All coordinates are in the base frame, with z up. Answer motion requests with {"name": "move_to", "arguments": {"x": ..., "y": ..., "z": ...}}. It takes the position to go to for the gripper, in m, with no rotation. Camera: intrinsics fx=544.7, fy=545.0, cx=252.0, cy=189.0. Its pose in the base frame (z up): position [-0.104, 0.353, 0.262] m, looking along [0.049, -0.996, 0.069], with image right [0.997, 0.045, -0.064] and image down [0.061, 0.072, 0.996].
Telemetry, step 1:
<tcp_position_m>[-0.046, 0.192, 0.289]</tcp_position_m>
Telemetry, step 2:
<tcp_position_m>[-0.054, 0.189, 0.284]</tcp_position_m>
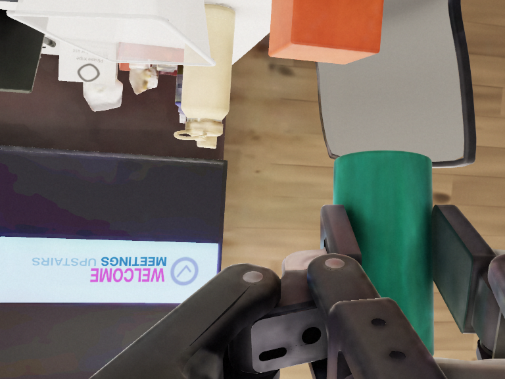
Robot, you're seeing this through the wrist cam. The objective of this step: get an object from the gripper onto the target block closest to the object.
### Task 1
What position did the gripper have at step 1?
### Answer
[-0.046, 0.192, 0.289]
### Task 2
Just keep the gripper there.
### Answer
{"name": "move_to", "arguments": {"x": -0.054, "y": 0.189, "z": 0.284}}
